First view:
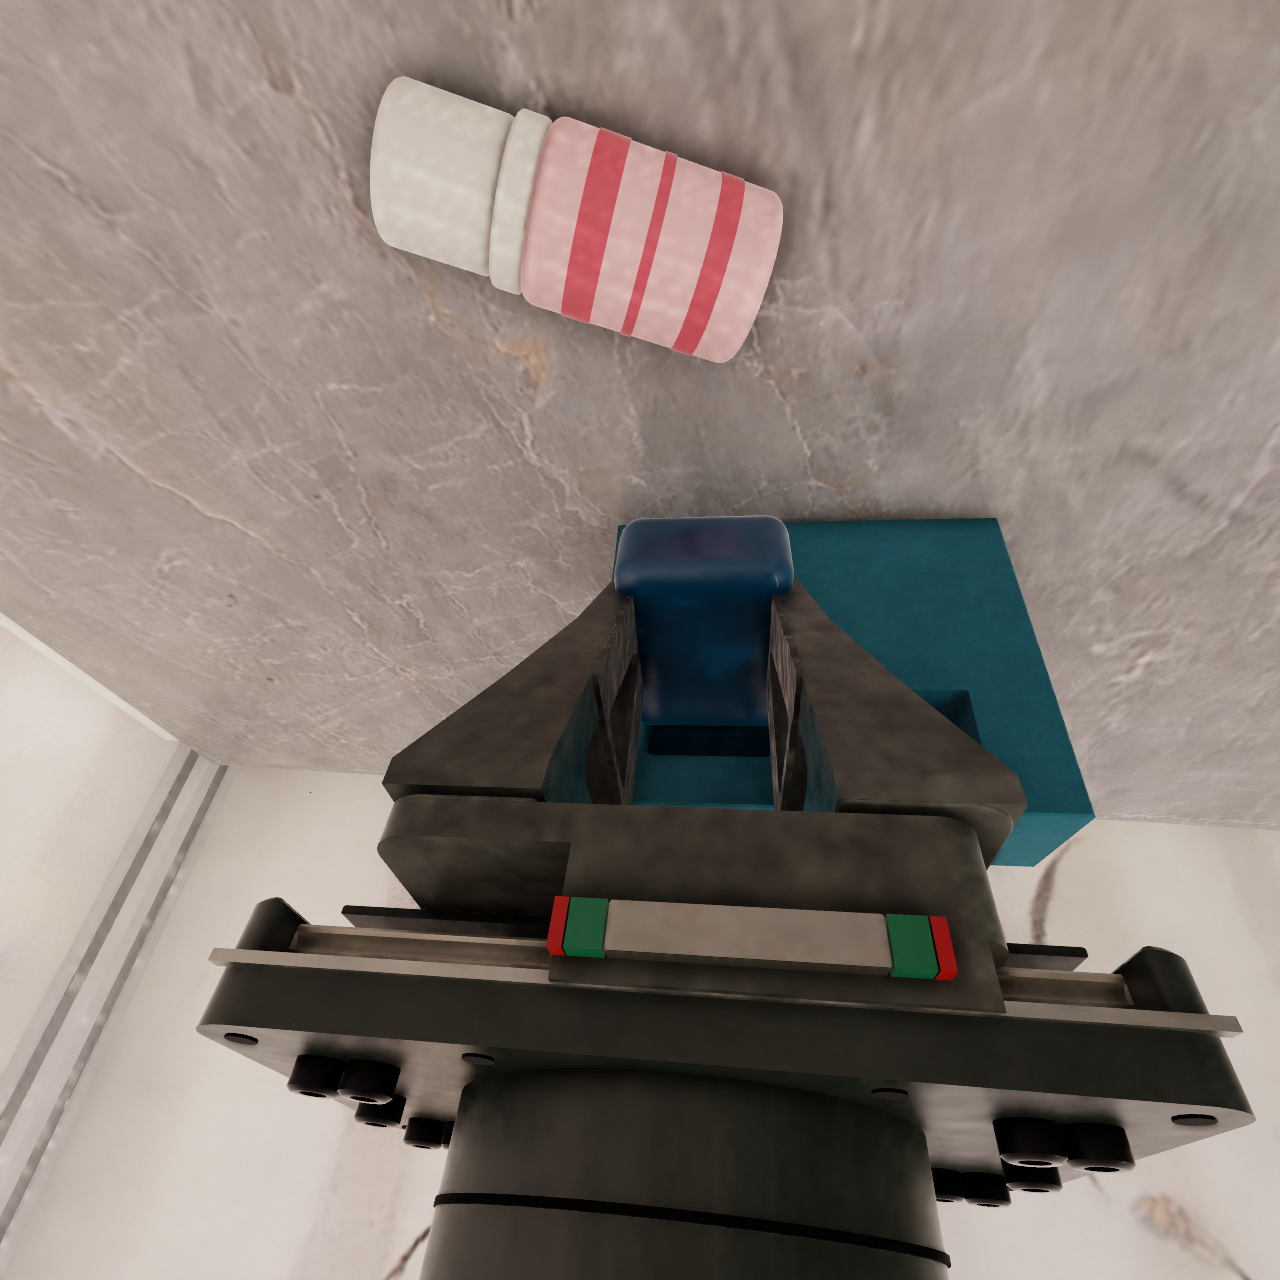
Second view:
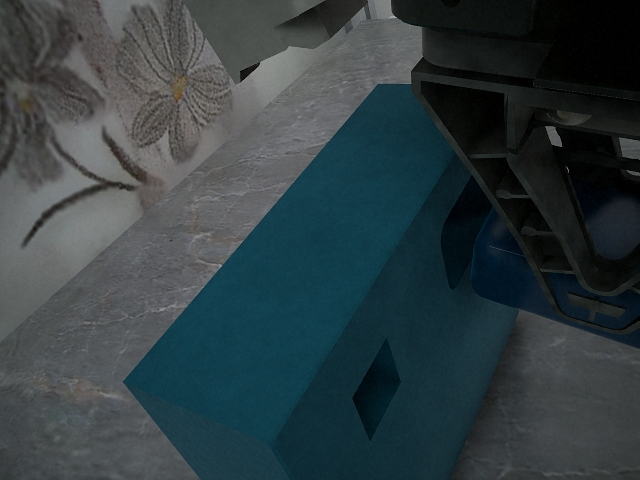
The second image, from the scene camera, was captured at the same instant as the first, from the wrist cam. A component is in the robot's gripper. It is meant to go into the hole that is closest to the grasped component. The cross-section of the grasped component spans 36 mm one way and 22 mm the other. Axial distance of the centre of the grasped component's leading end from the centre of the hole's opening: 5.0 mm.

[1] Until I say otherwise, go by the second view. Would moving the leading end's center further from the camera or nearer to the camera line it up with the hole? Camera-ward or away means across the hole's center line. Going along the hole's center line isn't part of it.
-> nearer
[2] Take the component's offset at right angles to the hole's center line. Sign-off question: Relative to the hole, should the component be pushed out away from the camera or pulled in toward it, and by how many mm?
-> In toward the camera, 1.5 mm
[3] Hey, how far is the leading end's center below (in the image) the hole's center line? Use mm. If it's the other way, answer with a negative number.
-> 0.9
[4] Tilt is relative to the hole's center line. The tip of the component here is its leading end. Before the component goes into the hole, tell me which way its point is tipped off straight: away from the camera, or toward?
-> Toward
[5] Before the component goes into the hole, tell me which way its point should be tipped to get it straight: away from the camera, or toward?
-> Away
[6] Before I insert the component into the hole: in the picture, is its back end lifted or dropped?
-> Dropped
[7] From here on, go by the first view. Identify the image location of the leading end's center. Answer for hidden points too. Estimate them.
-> (706, 699)
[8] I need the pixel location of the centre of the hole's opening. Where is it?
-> (708, 715)
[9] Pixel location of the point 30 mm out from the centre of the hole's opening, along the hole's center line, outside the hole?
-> (706, 649)
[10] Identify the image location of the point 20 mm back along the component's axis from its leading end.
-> (704, 643)
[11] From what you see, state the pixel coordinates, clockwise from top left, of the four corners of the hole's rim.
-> (640, 676), (779, 677), (783, 757), (634, 754)
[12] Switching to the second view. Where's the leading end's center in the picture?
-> (489, 226)
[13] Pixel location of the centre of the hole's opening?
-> (470, 220)
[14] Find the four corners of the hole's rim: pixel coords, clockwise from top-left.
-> (488, 146), (496, 210), (451, 297), (438, 232)
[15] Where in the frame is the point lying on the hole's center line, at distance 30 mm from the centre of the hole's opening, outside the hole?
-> (588, 236)
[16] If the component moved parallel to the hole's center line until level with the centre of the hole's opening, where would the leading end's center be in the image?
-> (471, 223)
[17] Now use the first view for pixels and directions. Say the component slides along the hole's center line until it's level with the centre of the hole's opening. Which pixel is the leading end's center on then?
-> (706, 709)
